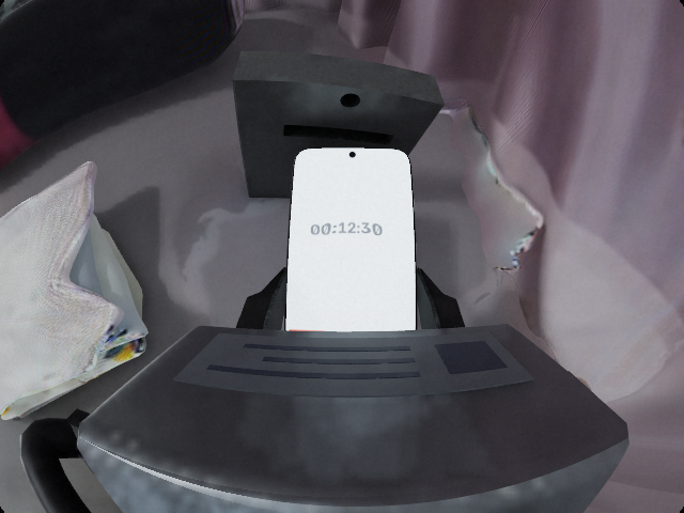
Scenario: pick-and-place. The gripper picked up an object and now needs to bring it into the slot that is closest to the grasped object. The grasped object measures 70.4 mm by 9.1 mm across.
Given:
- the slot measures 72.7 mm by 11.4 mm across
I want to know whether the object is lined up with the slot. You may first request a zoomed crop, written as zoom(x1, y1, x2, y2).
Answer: zoom(240, 110, 540, 410)
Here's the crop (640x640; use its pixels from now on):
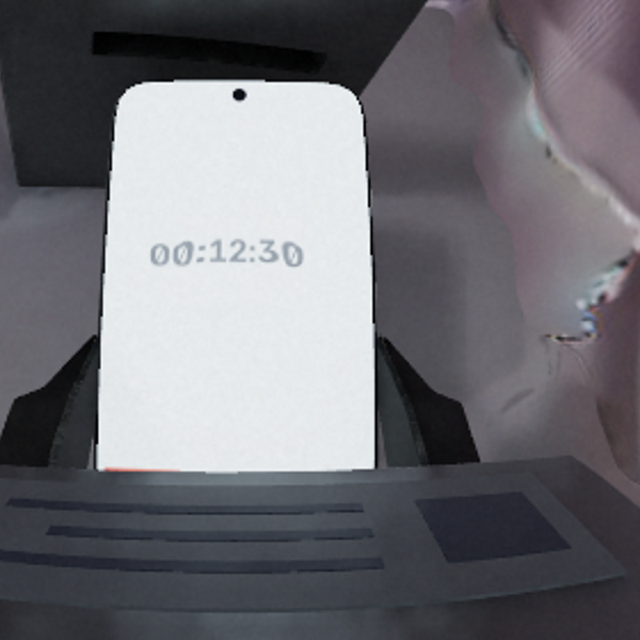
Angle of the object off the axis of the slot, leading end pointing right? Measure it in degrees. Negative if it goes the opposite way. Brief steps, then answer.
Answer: Leading end at x=239, y=85
50 mm back along its center line: x=238, y=251
If it were straight, that would be at x=251, y=245
The difference has a component of 13.2 px left
At about 3.92 px/mm, that's 13.2 / 3.92 = 3.4 mm
Its tail end leans asin(3.4 / 50) = 4° that way, so its leading end points right
So: 4
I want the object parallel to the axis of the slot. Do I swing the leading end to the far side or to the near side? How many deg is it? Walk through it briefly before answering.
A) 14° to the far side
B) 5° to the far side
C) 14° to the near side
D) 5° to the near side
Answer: Leading end at x=239, y=85
50 mm back along its center line: x=238, y=251
If it were straight, that would be at x=251, y=245
The difference has a component of 6.4 px to the far side
At about 1.41 px/mm, that's 6.4 / 1.41 = 4.5 mm
Its tail end leans asin(4.5 / 50) = 5° that way, so its leading end points to the near side
So: B
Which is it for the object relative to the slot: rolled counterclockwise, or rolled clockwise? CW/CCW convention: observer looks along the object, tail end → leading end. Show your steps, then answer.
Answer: Across its leading end, its midline runs from x=135, y=86 to x=342, y=87
Matched to the slot, that would run from x=135, y=73 to x=336, y=99
So it's rolled about 14° counterclockwise
So: Counterclockwise
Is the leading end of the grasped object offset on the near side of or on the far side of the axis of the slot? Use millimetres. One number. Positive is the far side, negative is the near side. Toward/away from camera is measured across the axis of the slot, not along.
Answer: -3.5
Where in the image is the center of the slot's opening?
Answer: x=211, y=51
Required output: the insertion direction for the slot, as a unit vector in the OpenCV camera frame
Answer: [-0.05, -0.96, 0.27]
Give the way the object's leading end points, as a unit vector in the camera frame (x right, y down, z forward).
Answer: [0.02, -0.98, 0.18]
